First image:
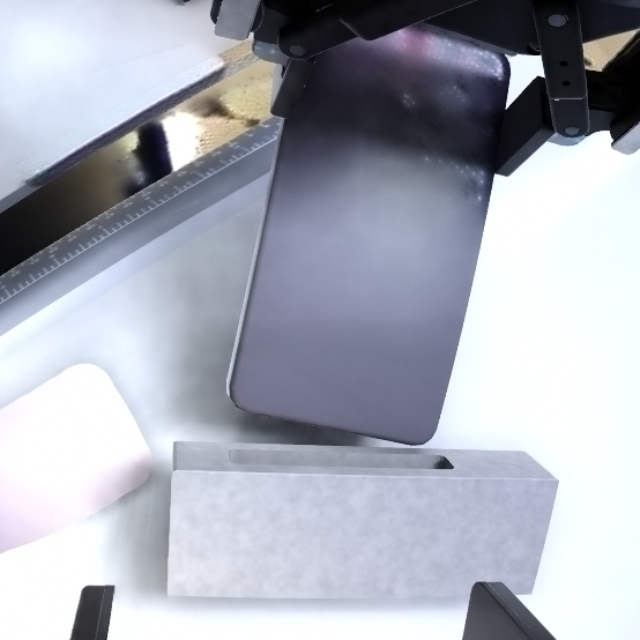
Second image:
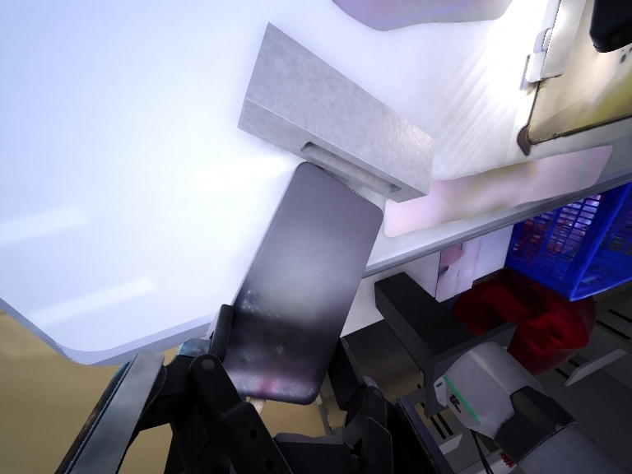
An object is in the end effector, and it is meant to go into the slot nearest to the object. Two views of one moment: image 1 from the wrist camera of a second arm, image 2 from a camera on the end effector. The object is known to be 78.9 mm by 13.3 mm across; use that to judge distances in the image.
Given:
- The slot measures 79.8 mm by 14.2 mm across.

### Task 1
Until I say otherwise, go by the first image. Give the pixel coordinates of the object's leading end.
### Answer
[328, 426]
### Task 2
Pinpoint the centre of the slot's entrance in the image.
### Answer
[343, 459]
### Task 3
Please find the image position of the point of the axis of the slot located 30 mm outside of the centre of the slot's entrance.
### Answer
[352, 375]
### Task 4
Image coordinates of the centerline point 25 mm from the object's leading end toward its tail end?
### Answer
[345, 359]
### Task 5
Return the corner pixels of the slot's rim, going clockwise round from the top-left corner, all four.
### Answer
[227, 448], [443, 455], [456, 469], [230, 463]
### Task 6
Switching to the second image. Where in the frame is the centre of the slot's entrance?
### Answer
[355, 171]
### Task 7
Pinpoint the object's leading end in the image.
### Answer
[344, 187]
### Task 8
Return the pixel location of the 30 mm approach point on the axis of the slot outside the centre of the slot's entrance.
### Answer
[347, 212]
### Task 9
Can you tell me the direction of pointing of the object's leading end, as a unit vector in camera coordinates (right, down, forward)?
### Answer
[0.38, -0.91, 0.17]
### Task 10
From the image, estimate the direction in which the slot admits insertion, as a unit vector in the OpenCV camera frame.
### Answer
[0.20, -0.96, 0.18]
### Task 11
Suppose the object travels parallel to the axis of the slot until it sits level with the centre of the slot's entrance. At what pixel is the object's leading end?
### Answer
[346, 179]
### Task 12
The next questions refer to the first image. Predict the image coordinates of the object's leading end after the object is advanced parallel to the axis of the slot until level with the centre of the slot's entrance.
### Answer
[327, 444]
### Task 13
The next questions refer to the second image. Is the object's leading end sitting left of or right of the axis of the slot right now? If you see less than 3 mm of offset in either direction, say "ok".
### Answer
left
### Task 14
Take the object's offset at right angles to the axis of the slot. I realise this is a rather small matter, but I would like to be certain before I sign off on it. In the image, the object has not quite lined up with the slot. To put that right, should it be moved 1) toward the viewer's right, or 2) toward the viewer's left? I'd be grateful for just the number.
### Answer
1
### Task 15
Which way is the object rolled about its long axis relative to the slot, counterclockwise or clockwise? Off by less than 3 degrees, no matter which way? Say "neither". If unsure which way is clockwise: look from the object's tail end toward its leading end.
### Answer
neither
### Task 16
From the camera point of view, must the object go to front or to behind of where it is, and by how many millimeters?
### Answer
To front, 14.1 mm
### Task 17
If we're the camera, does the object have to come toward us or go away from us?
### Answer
toward us
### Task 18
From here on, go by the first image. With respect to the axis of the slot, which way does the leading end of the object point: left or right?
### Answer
left
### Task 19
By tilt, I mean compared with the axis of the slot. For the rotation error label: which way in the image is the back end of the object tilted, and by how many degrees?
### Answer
Right, 8.0°
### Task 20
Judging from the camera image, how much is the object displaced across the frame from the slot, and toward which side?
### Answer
6.4 mm toward the left
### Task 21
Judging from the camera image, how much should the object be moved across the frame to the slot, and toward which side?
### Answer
6.4 mm toward the right
